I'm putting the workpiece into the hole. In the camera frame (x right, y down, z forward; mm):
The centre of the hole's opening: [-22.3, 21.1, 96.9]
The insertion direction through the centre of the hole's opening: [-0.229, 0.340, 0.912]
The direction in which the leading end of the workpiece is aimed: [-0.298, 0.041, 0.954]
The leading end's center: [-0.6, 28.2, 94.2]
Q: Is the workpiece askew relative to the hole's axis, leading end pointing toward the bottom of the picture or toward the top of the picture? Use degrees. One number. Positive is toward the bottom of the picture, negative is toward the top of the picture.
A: -17
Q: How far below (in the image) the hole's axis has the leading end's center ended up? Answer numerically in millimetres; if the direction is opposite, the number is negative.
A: 7.6
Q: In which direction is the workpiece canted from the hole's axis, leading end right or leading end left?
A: left
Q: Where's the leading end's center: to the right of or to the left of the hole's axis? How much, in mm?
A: right, 21.1 mm
